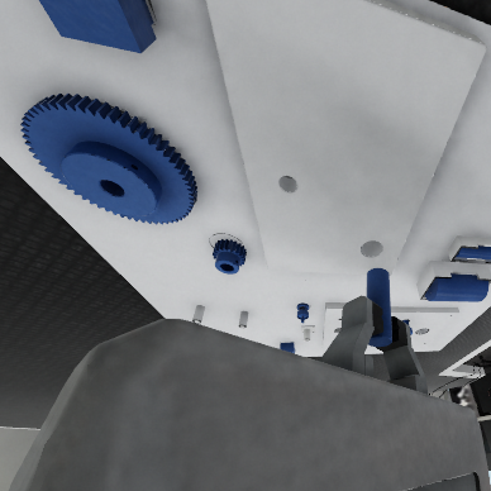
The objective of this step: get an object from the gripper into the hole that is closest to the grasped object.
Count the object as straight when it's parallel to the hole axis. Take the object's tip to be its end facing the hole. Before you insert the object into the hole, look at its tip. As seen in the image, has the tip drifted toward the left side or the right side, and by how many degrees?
The right side, 7 degrees
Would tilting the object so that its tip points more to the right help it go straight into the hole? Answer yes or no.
no
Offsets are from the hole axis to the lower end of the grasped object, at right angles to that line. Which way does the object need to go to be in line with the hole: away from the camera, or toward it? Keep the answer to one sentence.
It needs to go away from the camera.
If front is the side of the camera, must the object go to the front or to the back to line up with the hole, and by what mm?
To the back, 11.7 mm.
